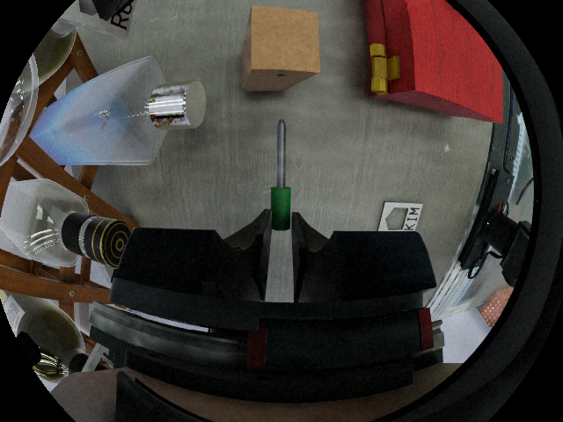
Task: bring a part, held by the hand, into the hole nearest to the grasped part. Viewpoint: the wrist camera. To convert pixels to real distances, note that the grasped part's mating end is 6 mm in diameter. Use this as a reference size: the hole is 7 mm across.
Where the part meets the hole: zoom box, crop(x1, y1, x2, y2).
crop(210, 50, 330, 170)
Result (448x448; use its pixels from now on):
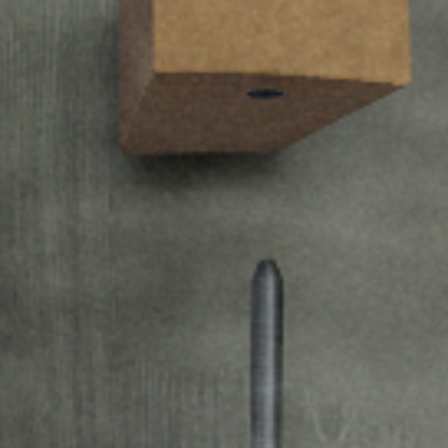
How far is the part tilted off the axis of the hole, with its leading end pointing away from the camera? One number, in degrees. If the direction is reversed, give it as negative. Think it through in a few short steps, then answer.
If it were straight, the part would be seen about 89° from end-on
It's seen about 79° from end-on
Its tail end leans 89 - 79 = 10° towards the camera, so its leading end points away from the camera
Answer: 10
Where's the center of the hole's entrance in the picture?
[265, 94]
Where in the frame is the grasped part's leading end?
[267, 260]
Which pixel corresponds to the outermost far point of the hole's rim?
[265, 98]
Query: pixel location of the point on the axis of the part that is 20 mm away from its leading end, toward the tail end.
[266, 365]
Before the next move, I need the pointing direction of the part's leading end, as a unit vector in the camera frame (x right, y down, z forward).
[0.01, -0.97, -0.25]
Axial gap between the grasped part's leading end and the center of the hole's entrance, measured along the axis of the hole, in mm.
32.2 mm
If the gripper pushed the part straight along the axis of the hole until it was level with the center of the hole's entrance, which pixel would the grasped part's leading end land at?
[265, 94]
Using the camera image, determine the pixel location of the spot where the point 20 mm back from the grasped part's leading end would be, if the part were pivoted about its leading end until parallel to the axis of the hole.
[269, 364]
